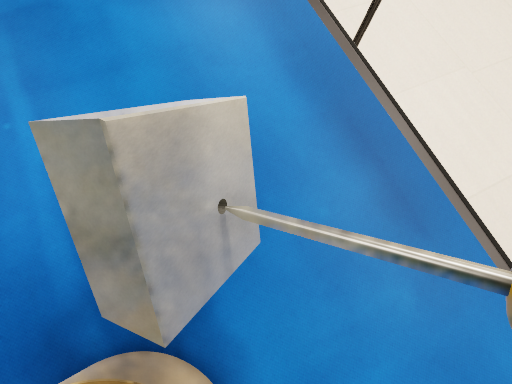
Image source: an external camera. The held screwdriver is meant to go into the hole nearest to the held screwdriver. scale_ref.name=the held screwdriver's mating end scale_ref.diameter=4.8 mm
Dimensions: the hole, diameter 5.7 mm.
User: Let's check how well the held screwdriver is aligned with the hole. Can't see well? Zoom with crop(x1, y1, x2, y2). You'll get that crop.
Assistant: crop(200, 170, 300, 270)
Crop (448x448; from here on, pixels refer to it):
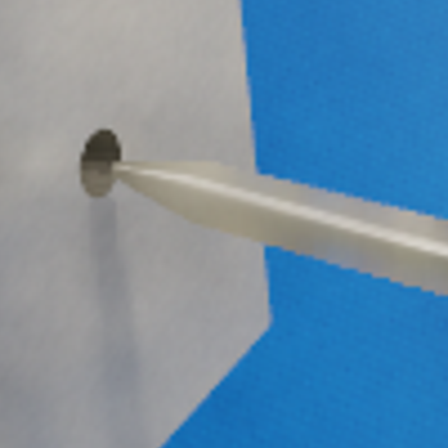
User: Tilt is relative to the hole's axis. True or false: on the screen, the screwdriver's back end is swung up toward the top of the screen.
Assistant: False
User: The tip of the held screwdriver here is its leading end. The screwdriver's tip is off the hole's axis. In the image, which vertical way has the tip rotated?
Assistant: Up
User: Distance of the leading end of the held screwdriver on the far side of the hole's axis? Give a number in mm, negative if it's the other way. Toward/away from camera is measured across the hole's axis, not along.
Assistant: -0.3
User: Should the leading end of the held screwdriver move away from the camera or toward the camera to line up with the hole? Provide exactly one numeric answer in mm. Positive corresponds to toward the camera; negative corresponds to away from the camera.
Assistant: -0.3
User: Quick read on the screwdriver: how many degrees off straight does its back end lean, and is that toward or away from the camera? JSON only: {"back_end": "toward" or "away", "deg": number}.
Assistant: {"back_end": "toward", "deg": 9}
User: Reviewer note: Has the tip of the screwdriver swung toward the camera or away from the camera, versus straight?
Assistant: The tip has swung 9° away from the camera.
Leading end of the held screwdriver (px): (117, 169)
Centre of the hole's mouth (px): (100, 163)
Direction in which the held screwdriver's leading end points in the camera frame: [-0.78, -0.16, 0.61]
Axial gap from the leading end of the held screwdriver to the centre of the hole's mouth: 1.8 mm
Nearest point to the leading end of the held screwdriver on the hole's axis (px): (119, 166)
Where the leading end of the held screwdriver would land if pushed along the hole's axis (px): (98, 166)
